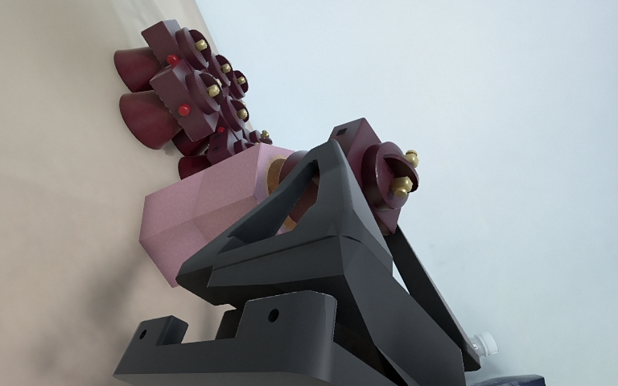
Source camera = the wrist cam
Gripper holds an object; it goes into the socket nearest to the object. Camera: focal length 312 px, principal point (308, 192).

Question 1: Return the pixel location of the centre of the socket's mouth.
(292, 195)
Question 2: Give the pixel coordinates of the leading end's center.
(307, 189)
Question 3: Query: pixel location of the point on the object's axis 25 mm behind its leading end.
(342, 183)
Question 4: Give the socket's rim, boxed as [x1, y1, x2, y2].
[267, 158, 312, 232]
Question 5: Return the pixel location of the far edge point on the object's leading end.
(331, 181)
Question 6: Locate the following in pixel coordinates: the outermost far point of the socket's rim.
(308, 189)
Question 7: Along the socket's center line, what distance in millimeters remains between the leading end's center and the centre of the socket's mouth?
11.0 mm
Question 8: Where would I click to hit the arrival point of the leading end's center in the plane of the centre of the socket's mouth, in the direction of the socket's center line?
(291, 194)
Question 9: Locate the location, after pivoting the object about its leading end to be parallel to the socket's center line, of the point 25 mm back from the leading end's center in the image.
(347, 174)
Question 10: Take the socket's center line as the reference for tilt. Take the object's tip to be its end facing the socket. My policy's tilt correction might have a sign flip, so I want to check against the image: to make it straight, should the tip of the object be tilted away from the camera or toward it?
The tip should be tilted toward the camera.
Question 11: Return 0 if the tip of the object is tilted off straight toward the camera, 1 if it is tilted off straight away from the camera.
1
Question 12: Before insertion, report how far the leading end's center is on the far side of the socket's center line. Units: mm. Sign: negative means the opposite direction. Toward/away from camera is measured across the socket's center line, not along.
-0.1
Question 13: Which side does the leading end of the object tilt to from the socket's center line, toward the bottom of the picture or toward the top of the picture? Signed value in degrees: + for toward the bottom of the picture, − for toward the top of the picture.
-7.6
